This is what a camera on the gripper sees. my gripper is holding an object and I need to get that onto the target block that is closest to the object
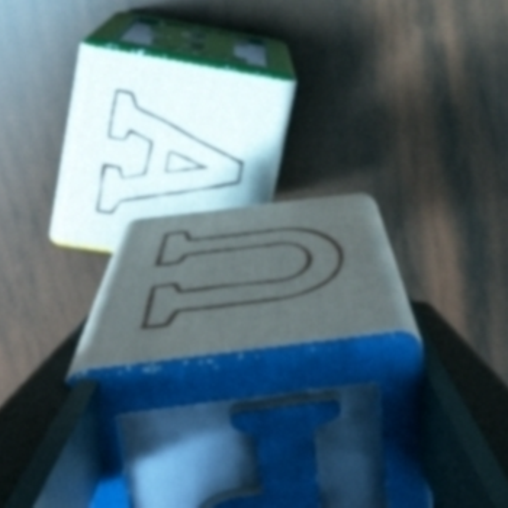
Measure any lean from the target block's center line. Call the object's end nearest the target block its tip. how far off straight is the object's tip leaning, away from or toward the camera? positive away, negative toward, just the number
-3°

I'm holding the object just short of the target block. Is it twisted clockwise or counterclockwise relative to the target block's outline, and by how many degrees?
Counterclockwise, 17 degrees.

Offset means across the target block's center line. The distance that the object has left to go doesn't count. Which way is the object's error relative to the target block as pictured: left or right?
Right

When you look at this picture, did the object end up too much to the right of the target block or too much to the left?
right

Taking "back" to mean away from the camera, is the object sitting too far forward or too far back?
too far back

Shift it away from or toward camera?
Toward

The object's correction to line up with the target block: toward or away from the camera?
Toward

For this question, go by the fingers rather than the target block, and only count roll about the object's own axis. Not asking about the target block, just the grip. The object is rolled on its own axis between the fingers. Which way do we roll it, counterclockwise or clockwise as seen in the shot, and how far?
Clockwise, 7°

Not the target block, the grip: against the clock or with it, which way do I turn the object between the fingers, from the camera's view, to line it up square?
with

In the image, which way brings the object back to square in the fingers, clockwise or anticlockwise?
clockwise
